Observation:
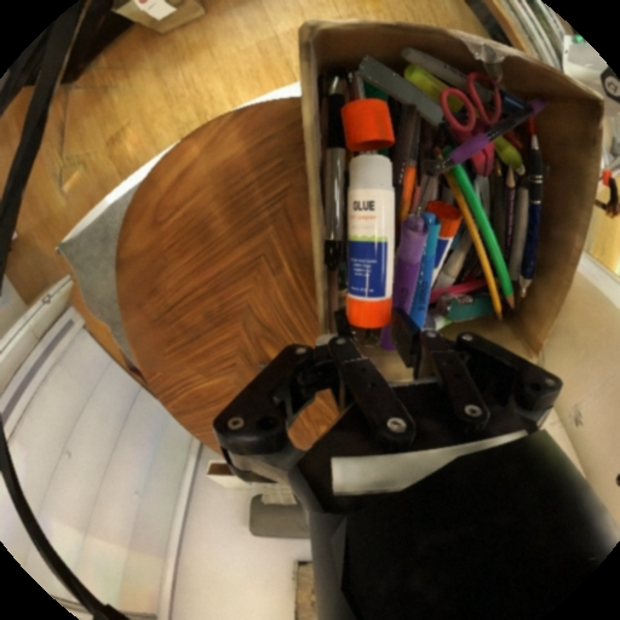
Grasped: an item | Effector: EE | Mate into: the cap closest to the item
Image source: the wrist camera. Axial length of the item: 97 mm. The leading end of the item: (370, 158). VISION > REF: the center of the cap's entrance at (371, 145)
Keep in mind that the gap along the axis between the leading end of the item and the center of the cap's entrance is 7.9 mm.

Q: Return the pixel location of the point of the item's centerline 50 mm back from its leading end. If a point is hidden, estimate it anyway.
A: (372, 244)
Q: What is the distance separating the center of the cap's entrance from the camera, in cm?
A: 16.2 cm
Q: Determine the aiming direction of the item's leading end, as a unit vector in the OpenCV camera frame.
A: [-0.03, -0.96, -0.27]
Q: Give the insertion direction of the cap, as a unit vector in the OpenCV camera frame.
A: [-0.16, -0.93, -0.32]
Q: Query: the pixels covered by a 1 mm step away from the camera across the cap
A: 0.4
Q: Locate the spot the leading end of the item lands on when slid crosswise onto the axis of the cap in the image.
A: (373, 158)
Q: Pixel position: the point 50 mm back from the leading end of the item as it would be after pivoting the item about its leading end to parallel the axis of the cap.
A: (382, 243)
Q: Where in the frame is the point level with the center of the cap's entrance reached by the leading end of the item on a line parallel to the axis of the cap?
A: (367, 146)
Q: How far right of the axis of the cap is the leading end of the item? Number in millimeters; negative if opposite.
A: -2
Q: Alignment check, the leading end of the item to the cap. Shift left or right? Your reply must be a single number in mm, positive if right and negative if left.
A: 2
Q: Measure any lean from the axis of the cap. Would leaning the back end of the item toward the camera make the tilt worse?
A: Yes
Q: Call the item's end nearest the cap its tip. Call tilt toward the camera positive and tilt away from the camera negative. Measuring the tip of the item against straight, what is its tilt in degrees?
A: -5°
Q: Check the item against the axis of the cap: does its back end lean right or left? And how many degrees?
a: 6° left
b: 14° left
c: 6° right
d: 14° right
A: a
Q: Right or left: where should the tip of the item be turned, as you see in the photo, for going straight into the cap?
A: left
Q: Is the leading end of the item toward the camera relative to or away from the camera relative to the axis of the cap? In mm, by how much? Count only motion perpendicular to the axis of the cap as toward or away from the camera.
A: Hard to tell from this view: probably between 7 mm toward and 6 mm away. A closer look or another angle would help.
